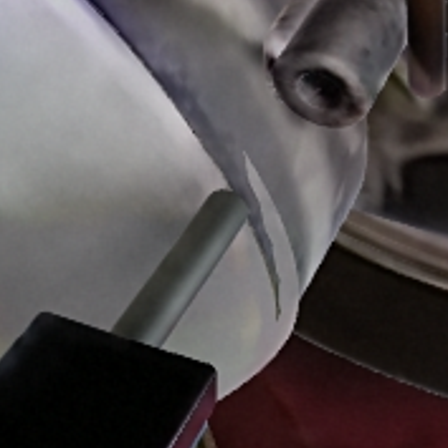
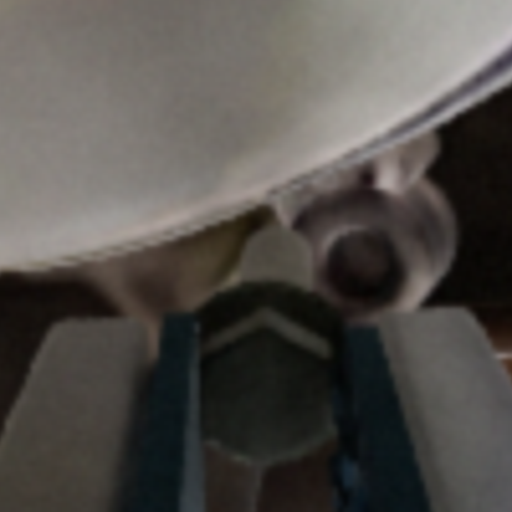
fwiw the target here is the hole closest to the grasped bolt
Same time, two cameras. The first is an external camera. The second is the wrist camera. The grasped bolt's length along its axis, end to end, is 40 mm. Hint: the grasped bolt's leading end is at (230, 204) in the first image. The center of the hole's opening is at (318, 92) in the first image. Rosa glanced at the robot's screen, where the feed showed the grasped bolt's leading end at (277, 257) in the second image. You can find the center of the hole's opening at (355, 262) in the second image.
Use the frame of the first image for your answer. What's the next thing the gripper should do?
Swing the grasped bolt's rear end 11° to the far side, pivoting on its leading end. Move the grasped bolt 2 mm right and 4 mm to the near side. Then guide it straight in.
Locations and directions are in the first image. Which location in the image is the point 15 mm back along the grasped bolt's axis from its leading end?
(179, 277)
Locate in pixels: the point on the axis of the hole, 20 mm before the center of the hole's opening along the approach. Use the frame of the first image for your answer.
(253, 192)
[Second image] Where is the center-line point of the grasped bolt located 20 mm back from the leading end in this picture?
(272, 316)
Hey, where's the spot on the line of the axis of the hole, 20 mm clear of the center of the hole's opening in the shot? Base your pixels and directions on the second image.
(319, 294)
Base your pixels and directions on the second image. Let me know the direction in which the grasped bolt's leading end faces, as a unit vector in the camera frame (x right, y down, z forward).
[0.07, -0.43, 0.90]
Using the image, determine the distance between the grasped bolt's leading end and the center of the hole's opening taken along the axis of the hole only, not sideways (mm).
21
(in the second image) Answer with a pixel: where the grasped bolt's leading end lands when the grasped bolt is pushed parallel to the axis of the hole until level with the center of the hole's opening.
(320, 229)
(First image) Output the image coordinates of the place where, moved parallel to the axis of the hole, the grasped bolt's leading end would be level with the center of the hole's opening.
(298, 102)
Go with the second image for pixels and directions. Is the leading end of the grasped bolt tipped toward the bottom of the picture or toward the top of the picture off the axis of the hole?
up
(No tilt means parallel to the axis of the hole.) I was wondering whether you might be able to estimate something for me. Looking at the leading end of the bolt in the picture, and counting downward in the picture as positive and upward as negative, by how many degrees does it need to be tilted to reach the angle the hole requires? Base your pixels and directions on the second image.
+4°
